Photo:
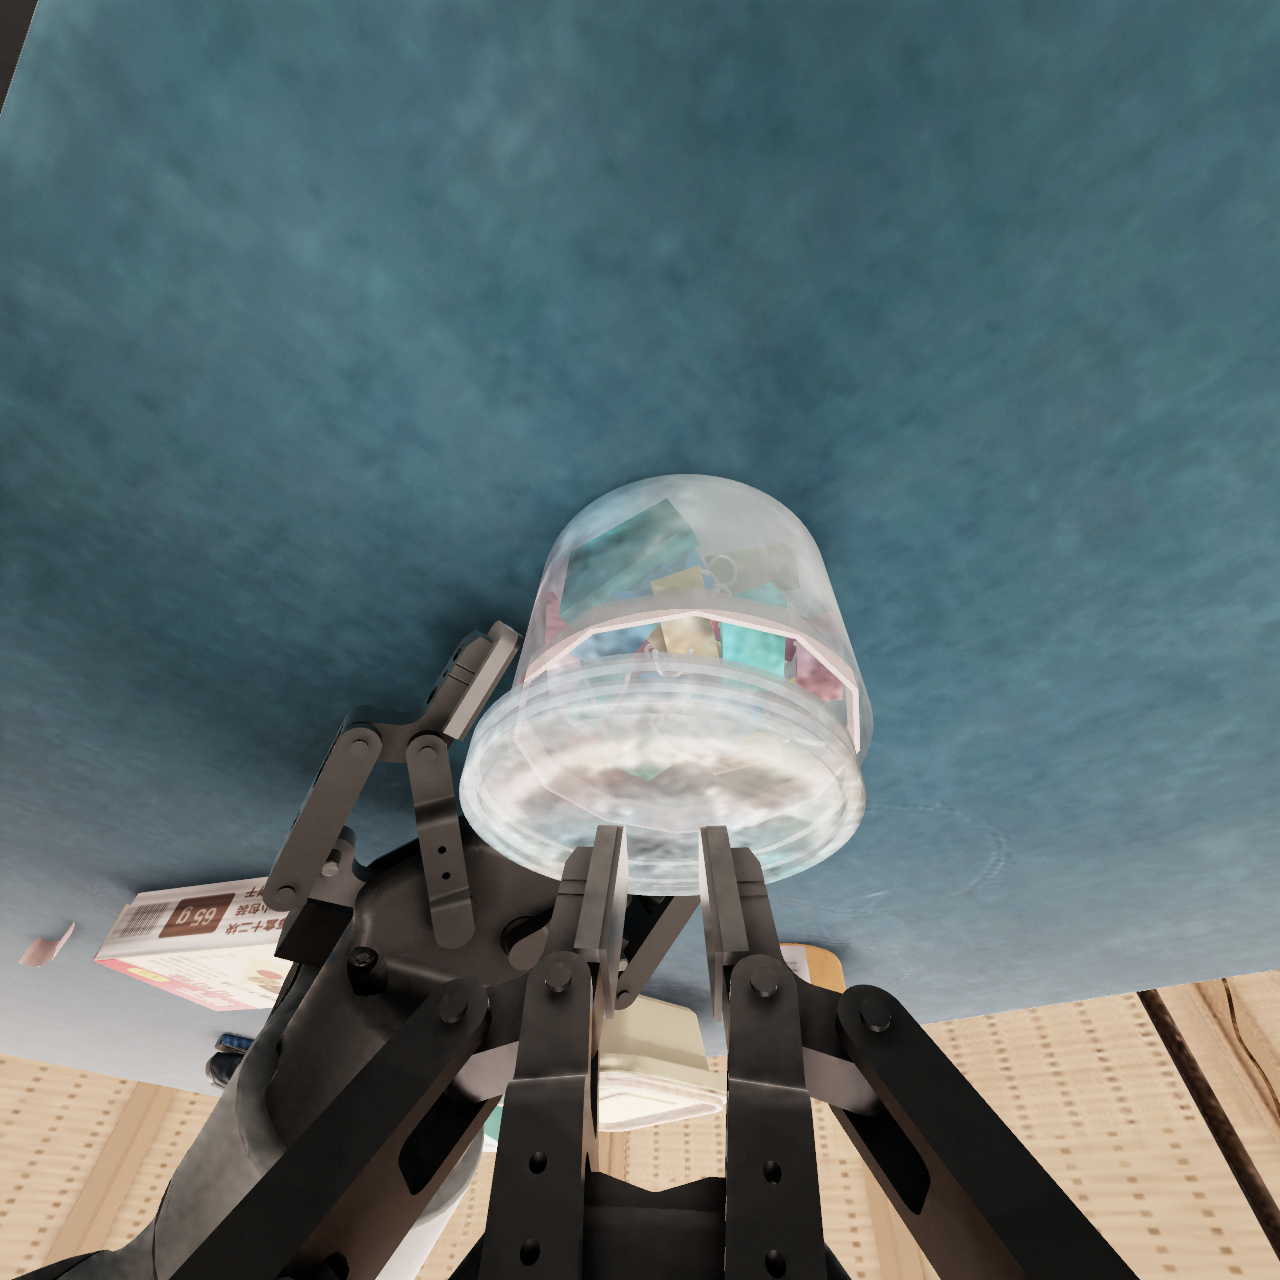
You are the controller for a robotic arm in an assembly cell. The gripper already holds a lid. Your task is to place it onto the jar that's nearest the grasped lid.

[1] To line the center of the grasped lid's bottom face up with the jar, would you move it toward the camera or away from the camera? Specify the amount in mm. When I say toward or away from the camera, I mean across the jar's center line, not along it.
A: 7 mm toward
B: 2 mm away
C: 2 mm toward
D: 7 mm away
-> A
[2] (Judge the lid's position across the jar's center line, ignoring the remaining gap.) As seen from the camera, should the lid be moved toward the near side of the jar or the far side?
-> near
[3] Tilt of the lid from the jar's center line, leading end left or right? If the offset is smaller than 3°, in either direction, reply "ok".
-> ok
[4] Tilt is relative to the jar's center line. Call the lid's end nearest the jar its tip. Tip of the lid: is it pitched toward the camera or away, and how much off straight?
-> Toward, 4°
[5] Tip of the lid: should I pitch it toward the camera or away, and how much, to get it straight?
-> Away, 4°
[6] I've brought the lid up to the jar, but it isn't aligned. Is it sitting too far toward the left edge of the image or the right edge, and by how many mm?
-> The left edge, 7 mm
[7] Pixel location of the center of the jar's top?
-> [687, 743]
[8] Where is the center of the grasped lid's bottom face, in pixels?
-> [660, 779]
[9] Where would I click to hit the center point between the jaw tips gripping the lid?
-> [663, 871]
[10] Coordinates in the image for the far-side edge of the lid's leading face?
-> [663, 858]
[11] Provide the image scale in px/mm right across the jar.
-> 3.7
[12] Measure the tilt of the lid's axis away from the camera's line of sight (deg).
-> 60
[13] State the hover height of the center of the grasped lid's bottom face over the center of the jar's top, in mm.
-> 7
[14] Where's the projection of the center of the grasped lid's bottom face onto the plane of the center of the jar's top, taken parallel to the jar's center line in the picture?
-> [660, 758]
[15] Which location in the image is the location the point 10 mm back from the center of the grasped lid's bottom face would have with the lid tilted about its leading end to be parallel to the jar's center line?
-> [659, 812]
